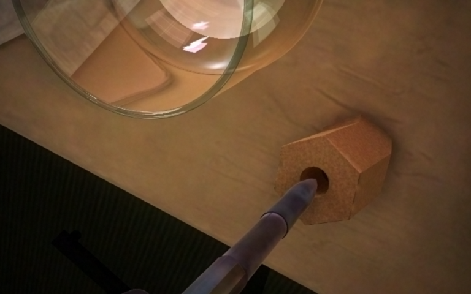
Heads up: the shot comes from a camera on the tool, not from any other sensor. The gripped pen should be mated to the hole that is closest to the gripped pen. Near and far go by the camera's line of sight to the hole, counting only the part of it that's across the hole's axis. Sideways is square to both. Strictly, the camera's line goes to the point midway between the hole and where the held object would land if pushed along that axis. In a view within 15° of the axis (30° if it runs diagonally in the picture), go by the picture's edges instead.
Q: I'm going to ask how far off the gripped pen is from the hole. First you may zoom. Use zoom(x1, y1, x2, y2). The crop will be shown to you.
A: zoom(260, 130, 360, 230)
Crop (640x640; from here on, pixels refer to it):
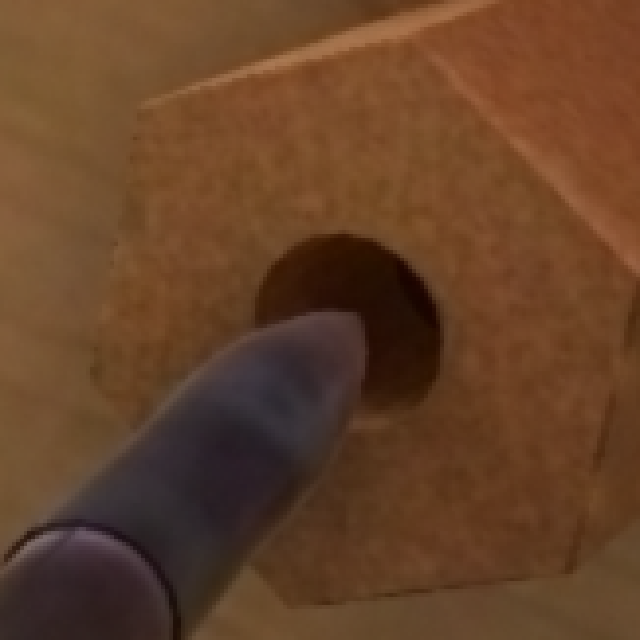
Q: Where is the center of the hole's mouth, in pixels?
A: (346, 332)
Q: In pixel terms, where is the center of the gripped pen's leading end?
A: (352, 322)
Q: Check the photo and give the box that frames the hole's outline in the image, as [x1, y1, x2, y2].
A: [254, 234, 441, 430]
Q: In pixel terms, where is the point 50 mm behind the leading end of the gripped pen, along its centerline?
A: (88, 609)
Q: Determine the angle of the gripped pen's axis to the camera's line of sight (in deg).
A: 23 degrees
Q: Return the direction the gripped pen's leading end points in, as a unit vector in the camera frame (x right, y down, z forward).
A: [0.42, -0.22, 0.88]
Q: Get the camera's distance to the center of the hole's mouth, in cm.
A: 18.8 cm
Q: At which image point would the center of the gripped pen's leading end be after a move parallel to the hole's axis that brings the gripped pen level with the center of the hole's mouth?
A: (368, 313)
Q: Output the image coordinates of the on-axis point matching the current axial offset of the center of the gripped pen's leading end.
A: (330, 341)
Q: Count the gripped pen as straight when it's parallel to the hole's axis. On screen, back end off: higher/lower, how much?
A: Lower, 7°
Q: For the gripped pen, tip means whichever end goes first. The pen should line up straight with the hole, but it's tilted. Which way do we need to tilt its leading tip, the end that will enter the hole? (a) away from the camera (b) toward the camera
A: b
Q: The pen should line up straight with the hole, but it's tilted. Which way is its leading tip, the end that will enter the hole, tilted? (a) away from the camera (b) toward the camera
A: a
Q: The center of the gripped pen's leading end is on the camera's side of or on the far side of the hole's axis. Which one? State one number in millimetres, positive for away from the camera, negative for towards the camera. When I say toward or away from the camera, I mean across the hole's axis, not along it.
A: -2.2
